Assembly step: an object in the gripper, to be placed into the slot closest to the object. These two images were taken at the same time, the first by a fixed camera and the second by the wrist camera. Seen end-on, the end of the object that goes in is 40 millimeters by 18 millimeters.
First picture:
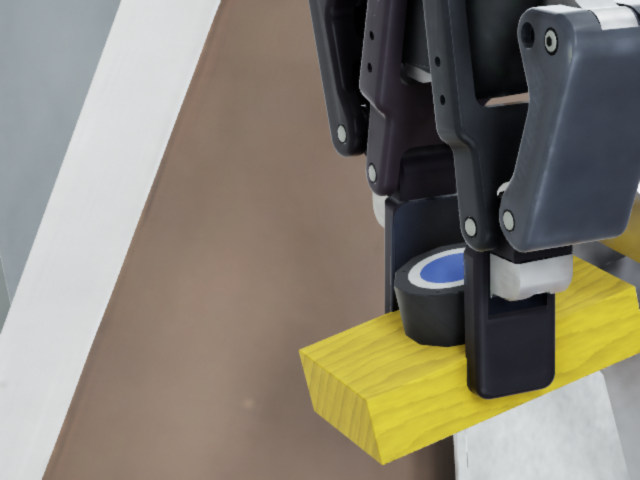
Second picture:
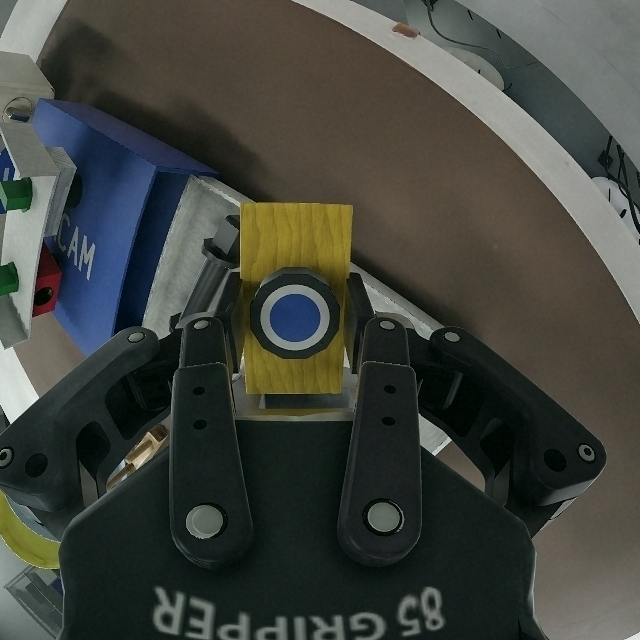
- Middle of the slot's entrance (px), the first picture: (605, 273)
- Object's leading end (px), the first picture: (599, 295)
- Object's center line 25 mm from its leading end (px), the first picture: (516, 330)
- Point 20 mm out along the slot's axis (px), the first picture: (541, 303)
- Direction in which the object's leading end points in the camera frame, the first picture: [0.88, -0.35, 0.31]
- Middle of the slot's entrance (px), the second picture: (306, 397)
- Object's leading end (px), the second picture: (293, 383)
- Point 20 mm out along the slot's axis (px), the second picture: (306, 356)
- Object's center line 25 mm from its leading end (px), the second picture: (293, 330)
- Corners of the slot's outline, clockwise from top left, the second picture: (263, 387), (349, 386), (355, 407), (258, 408)
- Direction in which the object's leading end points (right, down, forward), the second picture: [-0.03, 0.95, 0.32]
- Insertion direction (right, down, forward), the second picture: [-0.01, 0.95, 0.30]
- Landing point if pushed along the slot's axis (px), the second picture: (294, 395)
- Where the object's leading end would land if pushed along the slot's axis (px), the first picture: (618, 286)
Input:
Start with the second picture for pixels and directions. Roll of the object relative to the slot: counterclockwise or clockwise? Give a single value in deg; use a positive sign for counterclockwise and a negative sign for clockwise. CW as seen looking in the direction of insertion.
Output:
3
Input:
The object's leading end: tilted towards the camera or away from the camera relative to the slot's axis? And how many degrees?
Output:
1° away
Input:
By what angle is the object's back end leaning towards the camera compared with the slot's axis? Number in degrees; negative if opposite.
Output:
1
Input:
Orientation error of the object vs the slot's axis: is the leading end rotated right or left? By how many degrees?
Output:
1° left
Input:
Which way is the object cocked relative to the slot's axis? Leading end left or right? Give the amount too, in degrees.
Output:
1° left
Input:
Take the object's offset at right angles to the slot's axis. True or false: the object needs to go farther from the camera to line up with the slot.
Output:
False
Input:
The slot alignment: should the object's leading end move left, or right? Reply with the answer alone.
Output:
Right
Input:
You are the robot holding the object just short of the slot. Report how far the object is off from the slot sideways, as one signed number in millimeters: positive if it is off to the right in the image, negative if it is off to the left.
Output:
-5.6 mm
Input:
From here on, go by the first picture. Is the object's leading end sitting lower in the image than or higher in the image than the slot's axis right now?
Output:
Lower
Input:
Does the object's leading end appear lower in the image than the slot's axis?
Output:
Yes
